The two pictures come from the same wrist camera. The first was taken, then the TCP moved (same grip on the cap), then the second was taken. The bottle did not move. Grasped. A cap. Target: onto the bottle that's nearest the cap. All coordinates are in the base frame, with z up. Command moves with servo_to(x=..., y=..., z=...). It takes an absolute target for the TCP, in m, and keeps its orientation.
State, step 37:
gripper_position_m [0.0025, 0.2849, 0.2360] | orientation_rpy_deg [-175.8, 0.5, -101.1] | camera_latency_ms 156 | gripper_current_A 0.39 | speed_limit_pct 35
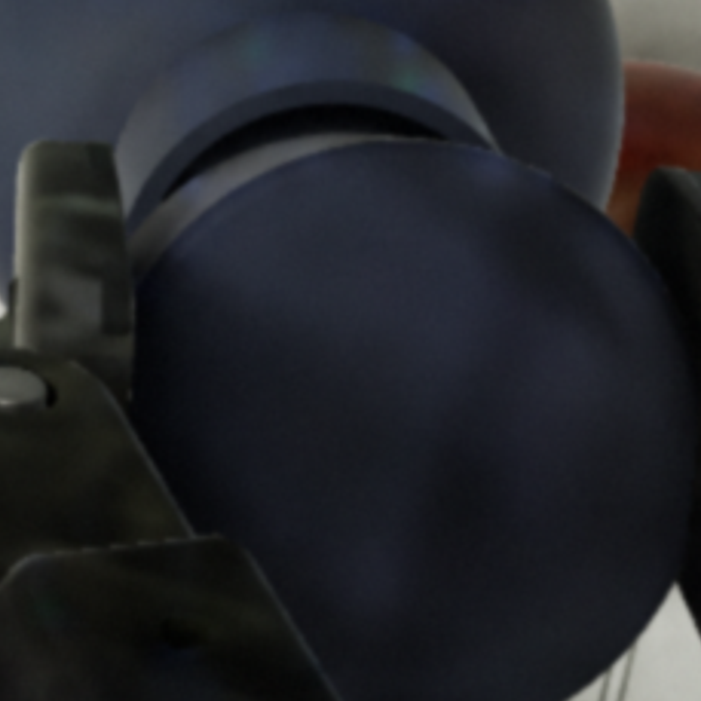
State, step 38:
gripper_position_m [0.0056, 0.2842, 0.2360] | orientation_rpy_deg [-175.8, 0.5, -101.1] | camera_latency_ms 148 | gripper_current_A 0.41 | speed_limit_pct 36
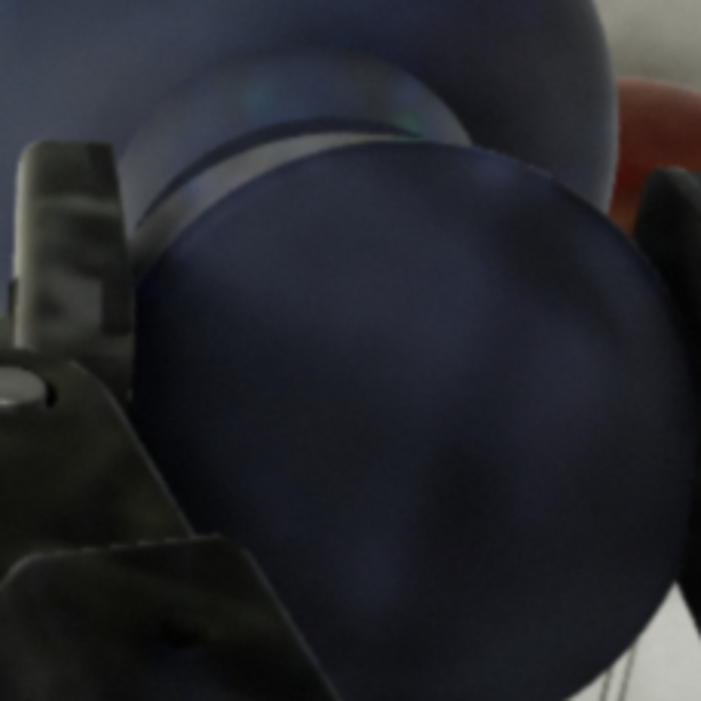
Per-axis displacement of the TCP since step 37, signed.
[0.0031, -0.0007, 0.0000]
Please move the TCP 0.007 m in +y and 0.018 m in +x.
servo_to(x=0.0236, y=0.2912, z=0.2360)
